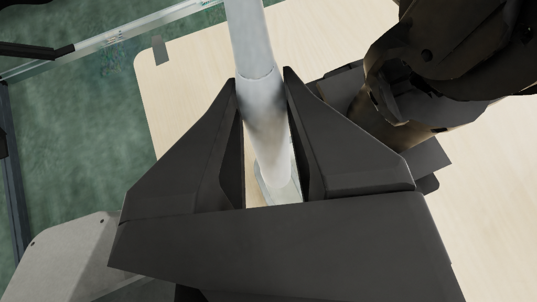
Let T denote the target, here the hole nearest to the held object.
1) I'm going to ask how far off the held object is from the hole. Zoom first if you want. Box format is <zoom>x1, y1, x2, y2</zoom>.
<zoom>210, 120, 340, 250</zoom>
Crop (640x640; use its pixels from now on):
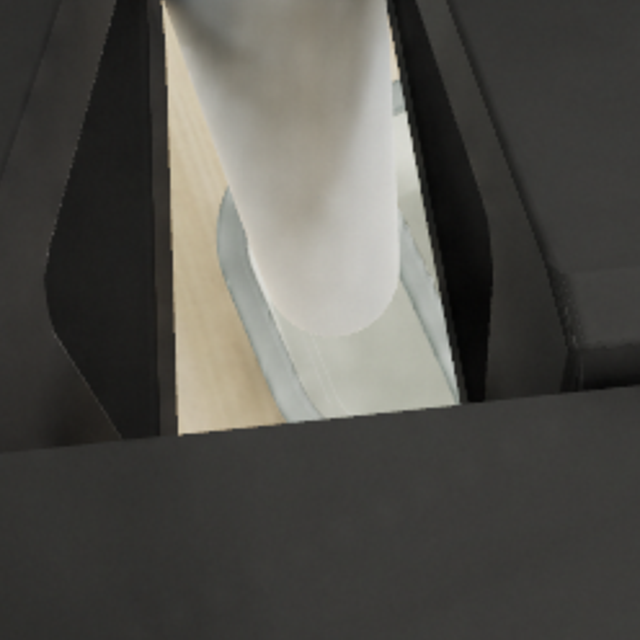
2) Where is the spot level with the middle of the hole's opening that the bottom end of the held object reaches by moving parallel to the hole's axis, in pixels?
(338, 296)
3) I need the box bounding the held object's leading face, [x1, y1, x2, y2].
[267, 212, 398, 338]
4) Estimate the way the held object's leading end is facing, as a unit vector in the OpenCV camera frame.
[0.09, 0.38, 0.92]
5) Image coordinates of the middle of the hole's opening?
(338, 299)
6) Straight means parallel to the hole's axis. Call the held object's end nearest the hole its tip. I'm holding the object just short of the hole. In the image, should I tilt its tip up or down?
Up
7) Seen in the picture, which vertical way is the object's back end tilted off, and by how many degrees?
Up, 9°
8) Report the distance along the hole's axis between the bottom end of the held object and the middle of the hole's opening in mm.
Can't tell exactly when looking along the axis: roughly 26 to 54 mm. A side view would help.
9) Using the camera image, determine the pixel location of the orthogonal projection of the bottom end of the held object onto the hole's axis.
(332, 276)
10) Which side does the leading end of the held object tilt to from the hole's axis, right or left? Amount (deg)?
1 degree right
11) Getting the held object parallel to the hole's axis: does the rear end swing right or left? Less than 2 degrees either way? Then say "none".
none
